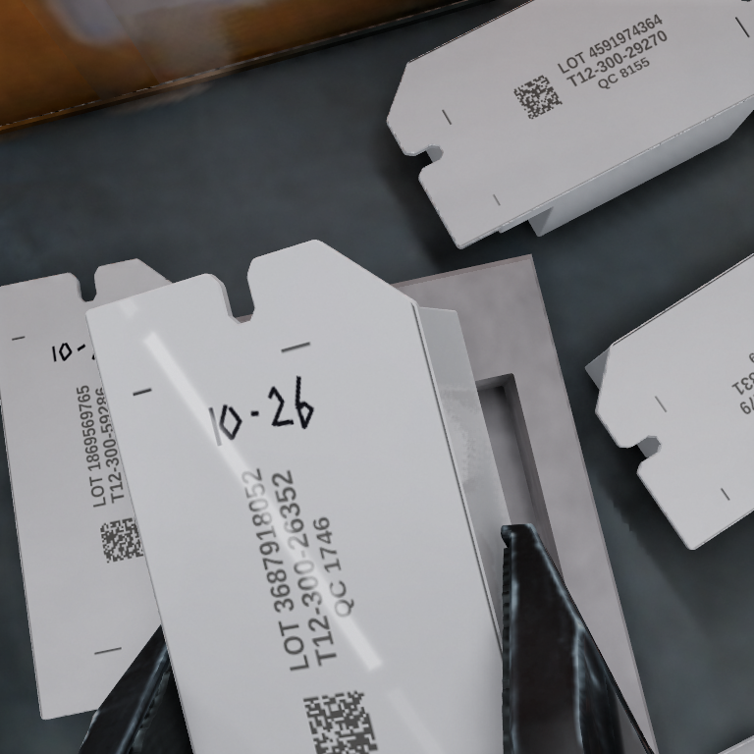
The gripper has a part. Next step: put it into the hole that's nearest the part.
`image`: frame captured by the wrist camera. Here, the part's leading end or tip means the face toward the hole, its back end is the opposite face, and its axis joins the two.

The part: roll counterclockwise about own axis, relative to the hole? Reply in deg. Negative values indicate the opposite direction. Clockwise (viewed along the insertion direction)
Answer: 1
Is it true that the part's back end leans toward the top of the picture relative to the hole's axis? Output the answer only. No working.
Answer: no
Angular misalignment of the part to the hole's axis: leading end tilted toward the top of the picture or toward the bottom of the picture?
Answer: up
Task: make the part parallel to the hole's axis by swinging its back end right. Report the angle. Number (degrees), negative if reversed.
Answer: 14
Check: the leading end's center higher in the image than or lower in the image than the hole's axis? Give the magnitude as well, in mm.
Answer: higher, 5 mm
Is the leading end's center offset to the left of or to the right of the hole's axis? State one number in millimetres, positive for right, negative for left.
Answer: -10
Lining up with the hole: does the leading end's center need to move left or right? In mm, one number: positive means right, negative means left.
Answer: 10
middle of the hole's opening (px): [437, 580]
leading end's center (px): [378, 559]
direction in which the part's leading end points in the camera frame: [0.27, -0.05, 0.96]
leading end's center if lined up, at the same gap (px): [447, 598]
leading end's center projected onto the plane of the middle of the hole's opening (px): [383, 550]
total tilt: 19 deg
